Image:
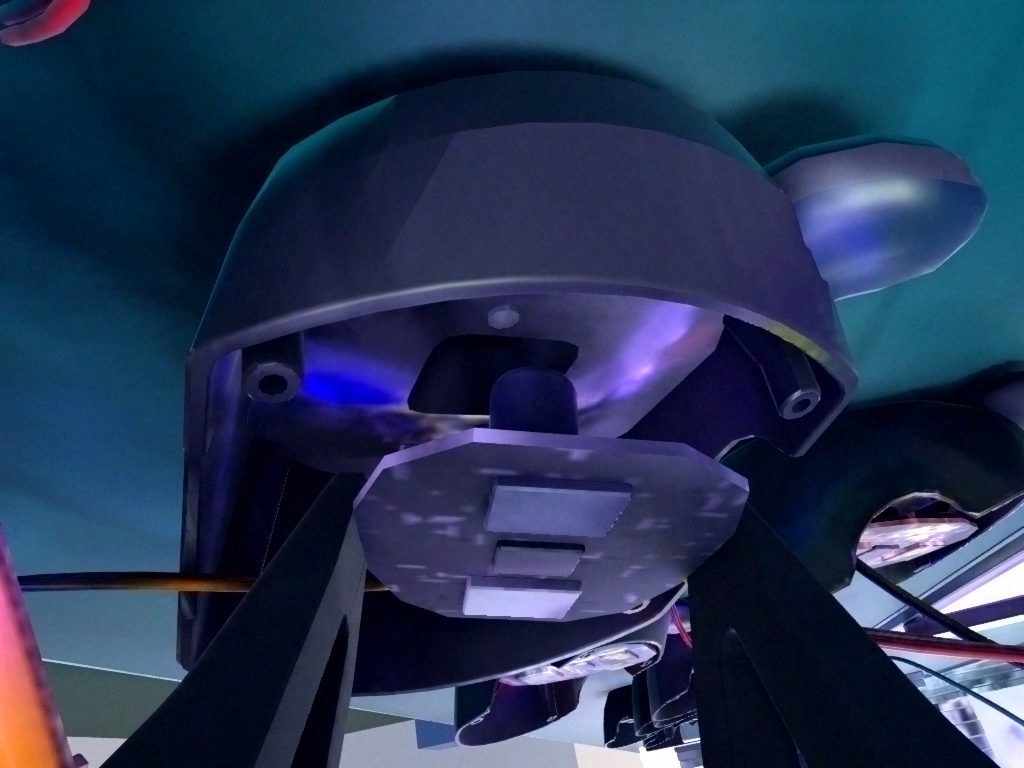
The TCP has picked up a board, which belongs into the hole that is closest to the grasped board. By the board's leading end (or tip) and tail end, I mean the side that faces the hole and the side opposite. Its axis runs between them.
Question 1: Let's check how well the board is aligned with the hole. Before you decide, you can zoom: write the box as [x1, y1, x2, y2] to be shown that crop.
[310, 230, 800, 720]
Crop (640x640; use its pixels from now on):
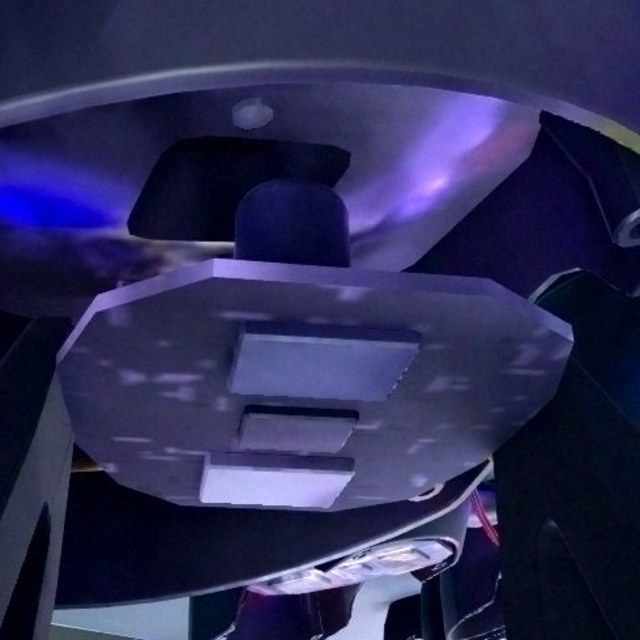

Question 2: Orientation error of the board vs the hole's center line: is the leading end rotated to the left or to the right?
right

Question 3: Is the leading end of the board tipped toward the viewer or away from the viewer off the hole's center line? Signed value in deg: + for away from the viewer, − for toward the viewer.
2

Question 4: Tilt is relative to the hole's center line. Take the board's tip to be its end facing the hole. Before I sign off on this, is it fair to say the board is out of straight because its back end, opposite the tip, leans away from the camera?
No

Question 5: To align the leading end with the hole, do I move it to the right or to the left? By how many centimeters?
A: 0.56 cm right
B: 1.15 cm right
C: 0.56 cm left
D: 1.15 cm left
C

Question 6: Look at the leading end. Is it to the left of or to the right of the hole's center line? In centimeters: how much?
0.56 cm right

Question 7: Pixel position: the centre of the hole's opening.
(236, 194)

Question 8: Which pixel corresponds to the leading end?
(291, 202)

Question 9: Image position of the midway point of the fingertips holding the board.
(295, 372)

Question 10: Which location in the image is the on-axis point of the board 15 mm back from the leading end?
(291, 333)

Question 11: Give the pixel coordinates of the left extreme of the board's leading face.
(235, 204)

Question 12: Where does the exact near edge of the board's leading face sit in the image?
(287, 172)

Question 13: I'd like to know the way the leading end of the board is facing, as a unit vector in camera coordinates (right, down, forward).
[0.02, -0.86, 0.51]

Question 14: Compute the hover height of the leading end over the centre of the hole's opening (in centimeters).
0.18

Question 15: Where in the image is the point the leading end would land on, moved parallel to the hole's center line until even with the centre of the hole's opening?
(288, 187)

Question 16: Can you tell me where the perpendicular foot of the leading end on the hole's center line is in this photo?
(239, 209)
